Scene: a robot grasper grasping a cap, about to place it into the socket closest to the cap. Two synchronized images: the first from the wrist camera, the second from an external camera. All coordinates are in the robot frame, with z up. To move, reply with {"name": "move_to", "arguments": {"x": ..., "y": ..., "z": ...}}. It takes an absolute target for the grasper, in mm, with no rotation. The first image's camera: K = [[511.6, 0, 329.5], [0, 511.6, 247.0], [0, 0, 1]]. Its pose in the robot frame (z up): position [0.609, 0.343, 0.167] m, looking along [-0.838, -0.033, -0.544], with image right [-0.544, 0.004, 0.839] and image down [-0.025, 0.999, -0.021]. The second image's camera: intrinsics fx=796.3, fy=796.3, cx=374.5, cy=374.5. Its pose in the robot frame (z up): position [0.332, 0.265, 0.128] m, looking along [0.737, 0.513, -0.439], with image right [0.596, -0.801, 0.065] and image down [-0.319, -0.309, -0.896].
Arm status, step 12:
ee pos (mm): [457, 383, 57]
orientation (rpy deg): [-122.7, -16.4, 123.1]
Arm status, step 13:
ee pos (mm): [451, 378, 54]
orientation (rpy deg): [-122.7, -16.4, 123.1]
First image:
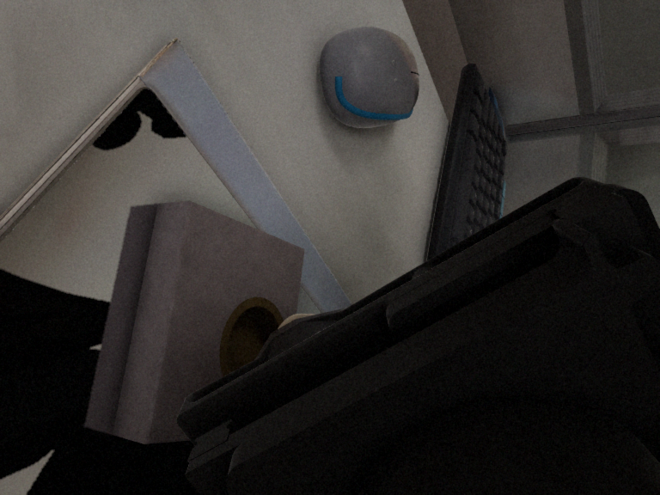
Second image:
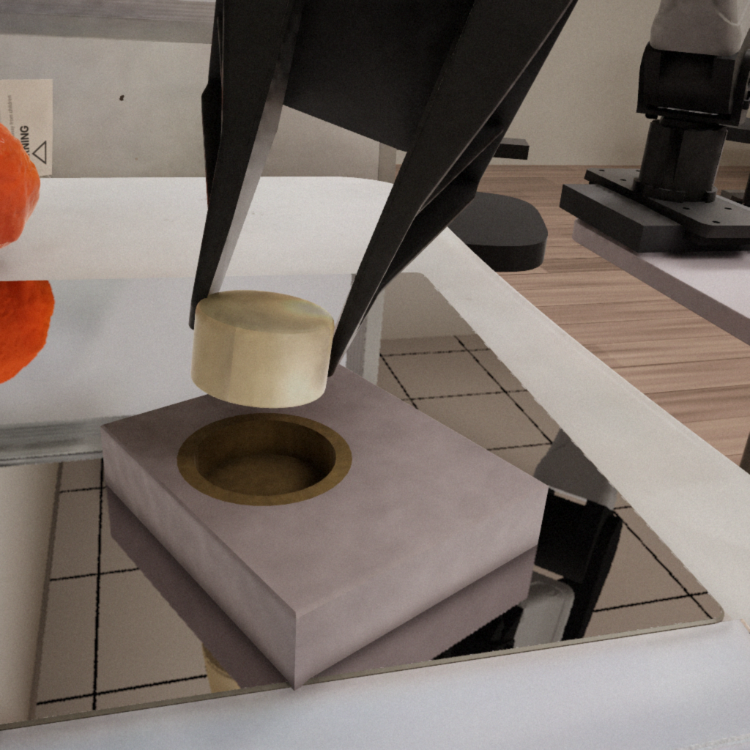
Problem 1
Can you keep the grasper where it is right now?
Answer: {"name": "move_to", "arguments": {"x": 451, "y": 378, "z": 54}}
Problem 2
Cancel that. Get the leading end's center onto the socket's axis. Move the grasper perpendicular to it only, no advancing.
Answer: {"name": "move_to", "arguments": {"x": 453, "y": 377, "z": 54}}
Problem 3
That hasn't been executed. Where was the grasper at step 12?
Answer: [457, 383, 57]
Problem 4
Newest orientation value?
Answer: [-122.7, -16.4, 123.1]
